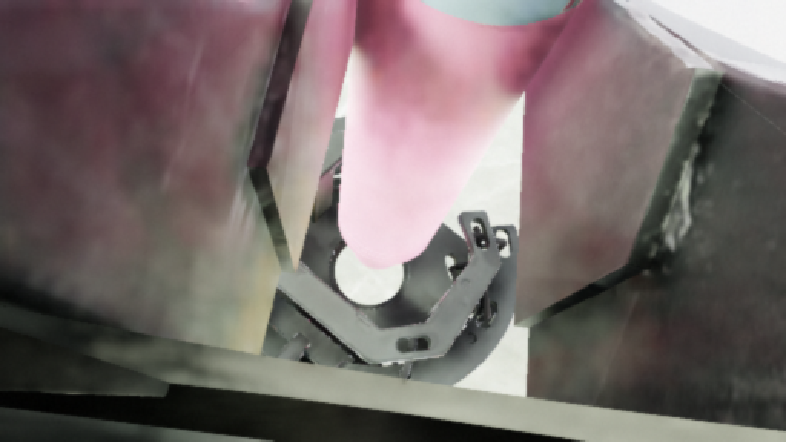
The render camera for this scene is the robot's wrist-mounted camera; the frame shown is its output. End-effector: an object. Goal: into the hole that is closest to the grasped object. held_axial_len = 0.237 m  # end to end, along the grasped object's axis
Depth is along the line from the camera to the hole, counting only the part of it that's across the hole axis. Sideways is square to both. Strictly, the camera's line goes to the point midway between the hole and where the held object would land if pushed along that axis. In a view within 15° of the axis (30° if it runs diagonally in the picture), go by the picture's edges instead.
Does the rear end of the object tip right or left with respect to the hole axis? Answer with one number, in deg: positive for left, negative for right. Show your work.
Lower end at [376, 249]
50 mm back along its center line: [391, 204]
If it were straight, that would be at [395, 203]
The difference has a component of 3.1 px left
At about 3.24 px/mm, that's 3.1 / 3.24 = 1.0 mm
Its rear end leans asin(1.0 / 50) = 1° that way, so its lower end points right
Final answer: 1

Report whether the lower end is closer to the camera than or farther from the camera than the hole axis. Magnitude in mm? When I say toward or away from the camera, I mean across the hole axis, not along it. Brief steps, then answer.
Lower end at [376, 249], hole at [369, 269]
Gap along the axis ≈ 11.2 mm
Pushed straight in, it lands at [373, 257]
Its miss has a component of 12.3 px farther from the camera
Scale that way ≈ 2.43 px/mm
Offset = 12.3 / 2.43 = 5.1 mm
Final answer: Farther, 5.1 mm

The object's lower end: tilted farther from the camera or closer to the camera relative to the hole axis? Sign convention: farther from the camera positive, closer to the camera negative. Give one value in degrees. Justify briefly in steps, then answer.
Lower end at [376, 249]
50 mm back along its center line: [391, 204]
If it were straight, that would be at [395, 203]
The difference has a component of 2.4 px closer to the camera
At about 3.0 px/mm, that's 2.4 / 3.0 = 0.8 mm
Its rear end leans asin(0.8 / 50) = 1° that way, so its lower end points farther from the camera
Final answer: 1

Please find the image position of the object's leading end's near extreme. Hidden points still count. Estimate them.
[368, 269]

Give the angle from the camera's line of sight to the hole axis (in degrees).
16°

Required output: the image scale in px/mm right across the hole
2.5

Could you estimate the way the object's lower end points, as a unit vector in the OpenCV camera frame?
[-0.12, 0.32, 0.94]
